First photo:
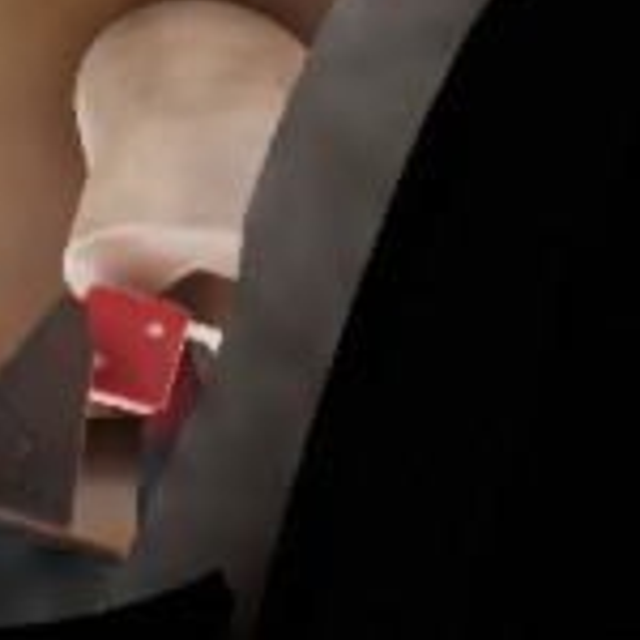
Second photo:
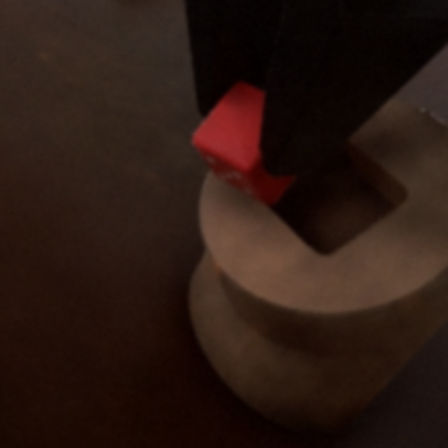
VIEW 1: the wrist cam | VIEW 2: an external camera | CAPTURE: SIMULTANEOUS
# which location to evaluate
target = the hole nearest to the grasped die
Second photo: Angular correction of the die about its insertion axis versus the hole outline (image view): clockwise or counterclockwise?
clockwise
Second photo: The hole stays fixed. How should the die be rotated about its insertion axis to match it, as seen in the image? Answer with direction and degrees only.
clockwise 12 degrees
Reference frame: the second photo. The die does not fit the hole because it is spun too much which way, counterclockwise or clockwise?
counterclockwise
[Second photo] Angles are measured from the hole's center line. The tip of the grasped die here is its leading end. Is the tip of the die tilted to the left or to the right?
The tip is tilted to the right.
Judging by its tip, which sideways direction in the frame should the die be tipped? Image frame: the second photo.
Left
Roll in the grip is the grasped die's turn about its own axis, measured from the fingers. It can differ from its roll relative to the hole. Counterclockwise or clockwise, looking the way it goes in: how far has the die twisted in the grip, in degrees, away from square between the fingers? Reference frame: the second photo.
counterclockwise, 11 degrees
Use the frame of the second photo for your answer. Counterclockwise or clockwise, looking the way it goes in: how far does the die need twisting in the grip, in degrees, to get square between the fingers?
clockwise, 11 degrees
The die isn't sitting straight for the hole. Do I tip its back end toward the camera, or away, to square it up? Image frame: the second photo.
Away
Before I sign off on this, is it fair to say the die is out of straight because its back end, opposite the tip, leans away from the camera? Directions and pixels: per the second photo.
No
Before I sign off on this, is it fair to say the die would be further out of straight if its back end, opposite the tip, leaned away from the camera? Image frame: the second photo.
No
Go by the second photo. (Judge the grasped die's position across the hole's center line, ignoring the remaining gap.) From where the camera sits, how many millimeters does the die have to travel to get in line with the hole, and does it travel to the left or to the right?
9.7 mm, to the right
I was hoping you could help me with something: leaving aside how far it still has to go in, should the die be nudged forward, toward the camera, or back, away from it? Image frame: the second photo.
forward
